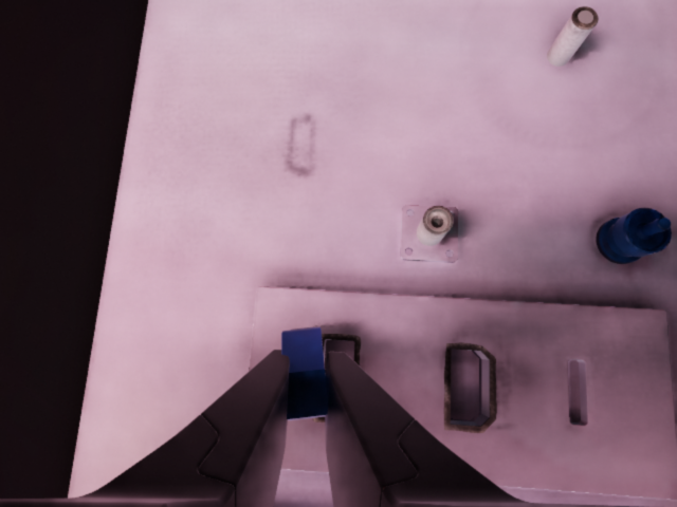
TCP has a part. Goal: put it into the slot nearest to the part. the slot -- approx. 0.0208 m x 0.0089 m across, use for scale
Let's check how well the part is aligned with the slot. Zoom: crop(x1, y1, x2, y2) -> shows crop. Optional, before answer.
crop(210, 270, 390, 450)
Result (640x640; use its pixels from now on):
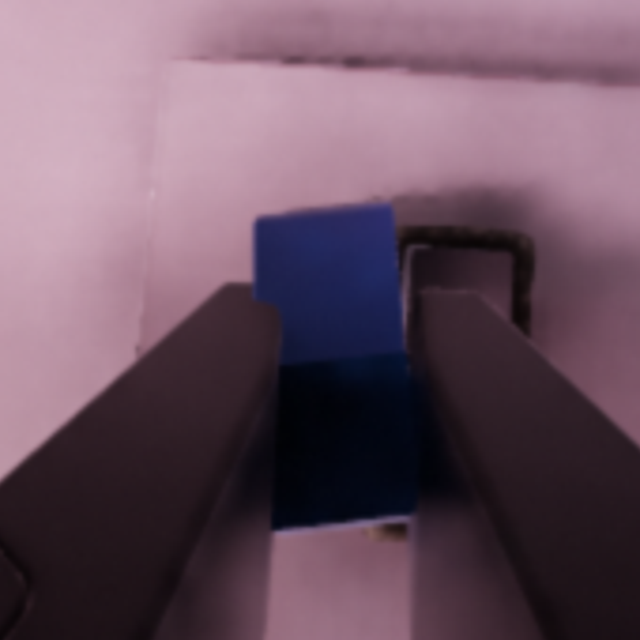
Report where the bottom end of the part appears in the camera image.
(339, 327)
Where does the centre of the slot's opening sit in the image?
(451, 381)
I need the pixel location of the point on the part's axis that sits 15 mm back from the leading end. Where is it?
(338, 385)
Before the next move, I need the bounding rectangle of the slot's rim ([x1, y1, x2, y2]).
[385, 243, 515, 525]
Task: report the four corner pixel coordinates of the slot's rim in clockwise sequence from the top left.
(404, 243), (515, 251), (500, 525), (385, 516)
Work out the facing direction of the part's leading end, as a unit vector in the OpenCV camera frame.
[-0.07, -0.02, 1.00]
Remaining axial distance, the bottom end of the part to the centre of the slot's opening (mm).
Hard to tell from nearly end-on: about 0 to 12 mm. A side view would help.
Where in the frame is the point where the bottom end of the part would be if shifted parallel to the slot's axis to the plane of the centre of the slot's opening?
(350, 324)
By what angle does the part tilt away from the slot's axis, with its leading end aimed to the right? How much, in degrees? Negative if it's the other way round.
-6
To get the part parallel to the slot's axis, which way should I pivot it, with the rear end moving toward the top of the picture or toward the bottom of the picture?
Up
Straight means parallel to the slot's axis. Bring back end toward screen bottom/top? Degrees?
Toward screen top, 13°
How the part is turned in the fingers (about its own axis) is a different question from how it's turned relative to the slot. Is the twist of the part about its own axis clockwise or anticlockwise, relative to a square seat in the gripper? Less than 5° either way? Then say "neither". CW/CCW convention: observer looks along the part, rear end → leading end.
Anticlockwise
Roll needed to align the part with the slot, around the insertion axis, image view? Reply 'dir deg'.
cw 9
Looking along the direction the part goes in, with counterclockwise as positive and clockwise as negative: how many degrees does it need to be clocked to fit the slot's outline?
-9°
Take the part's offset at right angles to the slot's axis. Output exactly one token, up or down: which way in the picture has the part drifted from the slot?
up
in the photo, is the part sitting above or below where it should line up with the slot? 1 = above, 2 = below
1
